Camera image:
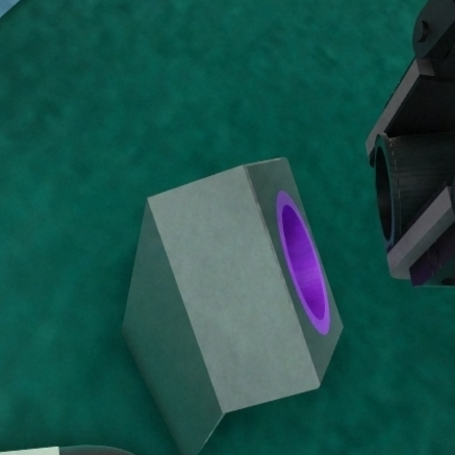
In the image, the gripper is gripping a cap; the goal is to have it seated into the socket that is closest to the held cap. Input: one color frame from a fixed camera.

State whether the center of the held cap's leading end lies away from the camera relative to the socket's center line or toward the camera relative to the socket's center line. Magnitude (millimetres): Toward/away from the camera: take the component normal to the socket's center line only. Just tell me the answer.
Toward, 0.2 mm
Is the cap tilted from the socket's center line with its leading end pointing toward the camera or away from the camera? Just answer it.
Toward
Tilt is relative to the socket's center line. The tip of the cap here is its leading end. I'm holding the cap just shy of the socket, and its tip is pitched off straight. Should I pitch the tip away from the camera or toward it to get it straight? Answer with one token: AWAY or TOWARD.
AWAY
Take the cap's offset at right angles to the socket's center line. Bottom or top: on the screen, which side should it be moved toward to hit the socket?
bottom
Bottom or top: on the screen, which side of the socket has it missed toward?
top
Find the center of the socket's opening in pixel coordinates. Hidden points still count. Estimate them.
(304, 261)
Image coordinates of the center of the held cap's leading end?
(383, 193)
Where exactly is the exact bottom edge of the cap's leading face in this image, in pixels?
(389, 253)
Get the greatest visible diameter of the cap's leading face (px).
120 px
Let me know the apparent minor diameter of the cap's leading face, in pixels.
17 px
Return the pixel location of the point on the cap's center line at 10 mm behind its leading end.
(421, 190)
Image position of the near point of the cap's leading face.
(392, 192)
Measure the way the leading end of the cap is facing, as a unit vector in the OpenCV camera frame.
[-0.99, 0.10, 0.00]
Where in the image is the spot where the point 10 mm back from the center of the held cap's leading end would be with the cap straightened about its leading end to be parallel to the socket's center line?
(420, 182)
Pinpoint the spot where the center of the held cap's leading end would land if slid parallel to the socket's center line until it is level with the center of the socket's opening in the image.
(292, 223)
